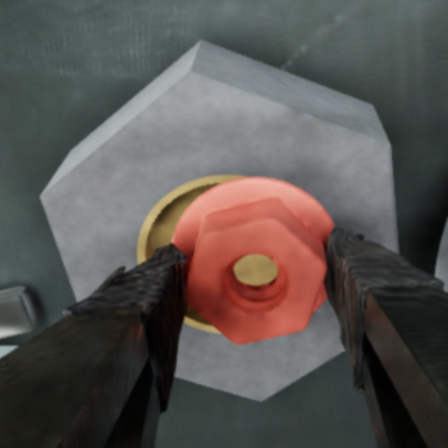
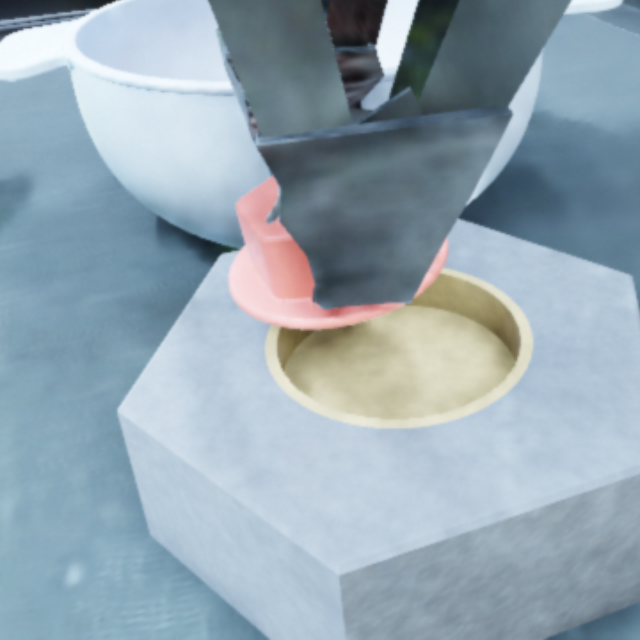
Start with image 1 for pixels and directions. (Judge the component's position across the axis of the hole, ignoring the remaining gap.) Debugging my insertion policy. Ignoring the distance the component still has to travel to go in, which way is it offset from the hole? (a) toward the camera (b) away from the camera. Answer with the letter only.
a
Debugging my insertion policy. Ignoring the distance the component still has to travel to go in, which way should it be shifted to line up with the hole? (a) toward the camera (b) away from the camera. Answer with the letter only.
b
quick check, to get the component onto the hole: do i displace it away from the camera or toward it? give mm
away from the camera, 8.0 mm
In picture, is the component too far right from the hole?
Yes
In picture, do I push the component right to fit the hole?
No
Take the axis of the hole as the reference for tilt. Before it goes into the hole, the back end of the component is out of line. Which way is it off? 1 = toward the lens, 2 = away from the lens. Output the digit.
1
